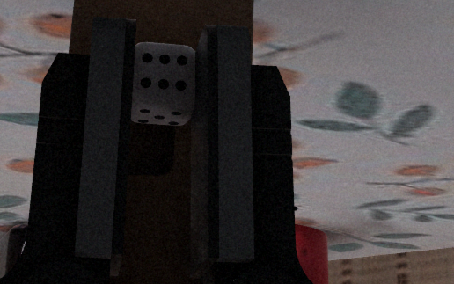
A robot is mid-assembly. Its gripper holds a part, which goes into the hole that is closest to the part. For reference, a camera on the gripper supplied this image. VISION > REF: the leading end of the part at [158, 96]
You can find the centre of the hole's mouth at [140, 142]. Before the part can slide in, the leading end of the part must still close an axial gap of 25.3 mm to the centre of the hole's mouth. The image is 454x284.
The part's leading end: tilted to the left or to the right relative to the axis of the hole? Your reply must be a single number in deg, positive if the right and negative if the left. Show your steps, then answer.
Leading end at [158, 96]
10 mm back along its center line: [163, 76]
If it were straight, that would be at [153, 75]
The difference has a component of 9.2 px to the right
At about 5.86 px/mm, that's 9.2 / 5.86 = 1.6 mm
Its back end leans asin(1.6 / 10) = 9° that way, so its leading end points to the left
Final answer: -9
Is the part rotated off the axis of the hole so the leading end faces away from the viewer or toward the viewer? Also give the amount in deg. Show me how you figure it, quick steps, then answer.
Leading end at [158, 96]
10 mm back along its center line: [163, 76]
If it were straight, that would be at [153, 75]
The difference has a component of 3.1 px toward the viewer
At about 5.4 px/mm, that's 3.1 / 5.4 = 0.6 mm
Its back end leans asin(0.6 / 10) = 3° that way, so its leading end points away from the viewer
Final answer: 3 degrees away
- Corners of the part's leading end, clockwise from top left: [128, 64], [191, 69], [188, 129], [124, 124]
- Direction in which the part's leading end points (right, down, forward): [-0.13, 0.33, 0.93]
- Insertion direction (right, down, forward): [0.04, 0.34, 0.94]
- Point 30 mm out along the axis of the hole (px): [121, 90]
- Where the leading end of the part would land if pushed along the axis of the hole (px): [169, 139]
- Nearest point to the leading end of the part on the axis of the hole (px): [125, 99]
